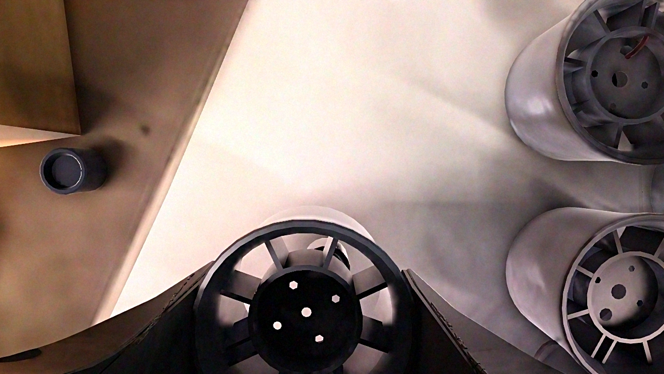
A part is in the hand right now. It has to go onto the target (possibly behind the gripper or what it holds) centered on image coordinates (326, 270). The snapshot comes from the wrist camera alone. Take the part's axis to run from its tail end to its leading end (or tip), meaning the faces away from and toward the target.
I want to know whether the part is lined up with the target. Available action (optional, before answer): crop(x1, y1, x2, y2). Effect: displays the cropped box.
crop(180, 140, 390, 350)
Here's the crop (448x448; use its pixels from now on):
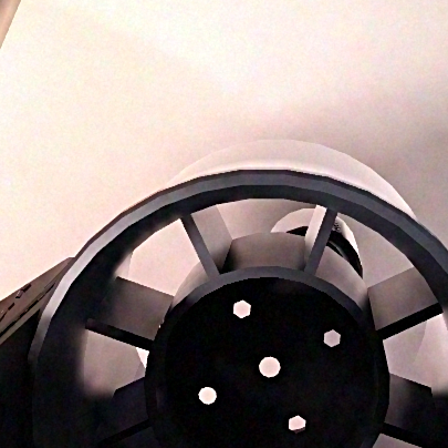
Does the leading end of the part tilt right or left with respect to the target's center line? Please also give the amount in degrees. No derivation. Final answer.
0 degrees
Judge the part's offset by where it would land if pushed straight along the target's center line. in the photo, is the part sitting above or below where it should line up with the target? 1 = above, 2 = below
2
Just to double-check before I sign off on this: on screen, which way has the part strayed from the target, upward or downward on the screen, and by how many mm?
Downward, 1.2 mm
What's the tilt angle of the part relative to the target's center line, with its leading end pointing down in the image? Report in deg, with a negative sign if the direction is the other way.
-1
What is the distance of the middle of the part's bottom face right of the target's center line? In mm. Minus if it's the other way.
-5.6
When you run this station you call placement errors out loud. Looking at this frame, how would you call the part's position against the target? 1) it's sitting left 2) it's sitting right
1
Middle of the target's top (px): [311, 277]
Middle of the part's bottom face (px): [278, 297]
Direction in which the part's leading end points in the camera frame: [-0.01, -0.08, 1.00]
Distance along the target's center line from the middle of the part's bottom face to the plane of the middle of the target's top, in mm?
Can't tell exactly when looking along the axis: about 0 to 12 mm. A look from the side would settle it.
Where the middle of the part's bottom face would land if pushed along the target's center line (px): [279, 284]
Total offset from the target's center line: 5.7 mm
